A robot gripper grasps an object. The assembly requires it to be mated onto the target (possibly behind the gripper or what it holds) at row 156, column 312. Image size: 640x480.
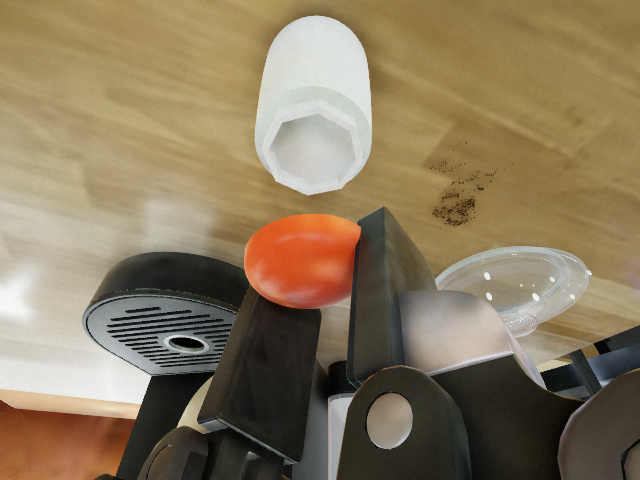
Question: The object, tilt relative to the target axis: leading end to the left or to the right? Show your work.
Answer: Leading end at (309, 255)
10 mm back along its center line: (312, 294)
If it were straight, that would be at (308, 292)
The difference has a component of 4.1 px to the right
At about 4.74 px/mm, that's 4.1 / 4.74 = 0.9 mm
Its tail end leans asin(0.9 / 10) = 5° that way, so its leading end points to the left
=> Left
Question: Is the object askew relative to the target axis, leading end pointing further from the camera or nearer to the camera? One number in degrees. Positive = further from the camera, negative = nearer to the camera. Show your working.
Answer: If it were straight, the object would be seen about 51° from end-on
It's seen about 55° from end-on
Its tail end leans 55 - 51 = 4° further from the camera, so its leading end points nearer to the camera
=> -4
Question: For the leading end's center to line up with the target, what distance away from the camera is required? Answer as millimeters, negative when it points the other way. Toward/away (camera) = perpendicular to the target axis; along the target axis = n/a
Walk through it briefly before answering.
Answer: Leading end at (309, 255), target at (312, 156)
Gap along the axis ≈ 18.3 mm
Pushed straight on, it lands at (312, 203)
Its miss has a component of 46.6 px further from the camera
Scale that way ≈ 3.2 px/mm
Offset = 46.6 / 3.2 = 14.6 mm
=> -14.6
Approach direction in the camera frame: [0.01, -0.74, 0.67]
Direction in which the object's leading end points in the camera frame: [-0.07, -0.79, 0.61]
